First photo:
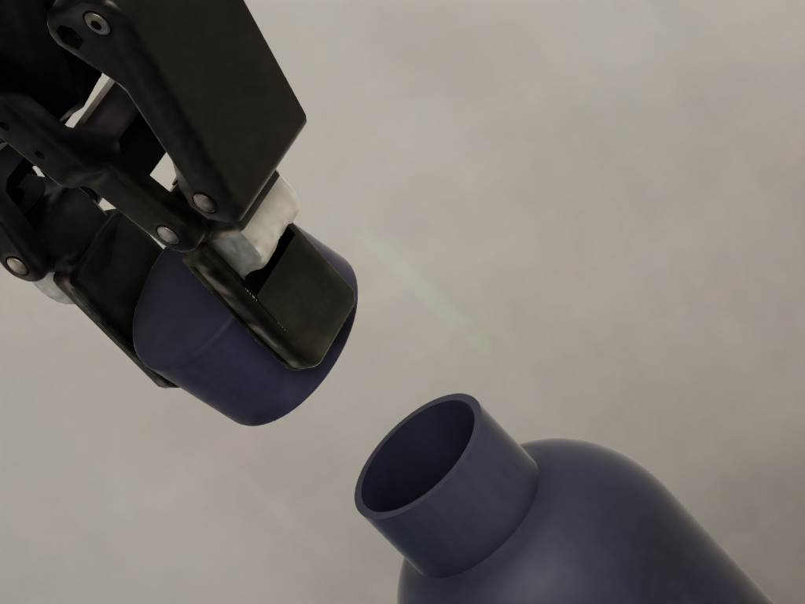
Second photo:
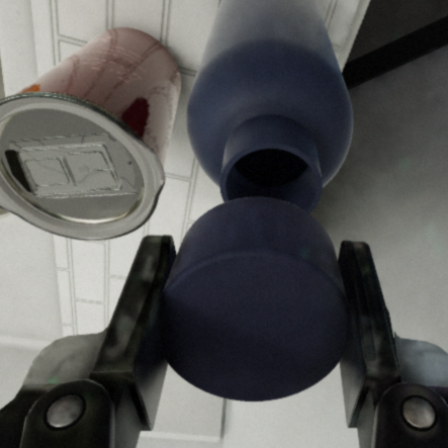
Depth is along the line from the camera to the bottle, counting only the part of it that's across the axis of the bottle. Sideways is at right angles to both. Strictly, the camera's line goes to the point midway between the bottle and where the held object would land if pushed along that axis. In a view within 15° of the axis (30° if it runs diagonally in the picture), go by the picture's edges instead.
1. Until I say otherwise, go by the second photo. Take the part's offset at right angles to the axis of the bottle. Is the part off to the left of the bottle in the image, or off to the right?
It's off to the left.

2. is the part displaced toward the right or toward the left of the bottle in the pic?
toward the left

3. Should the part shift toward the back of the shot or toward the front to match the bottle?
Toward the back

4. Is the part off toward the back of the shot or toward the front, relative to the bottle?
Toward the front

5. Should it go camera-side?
No.

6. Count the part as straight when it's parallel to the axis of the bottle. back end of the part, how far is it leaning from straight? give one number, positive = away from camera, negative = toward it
-13°
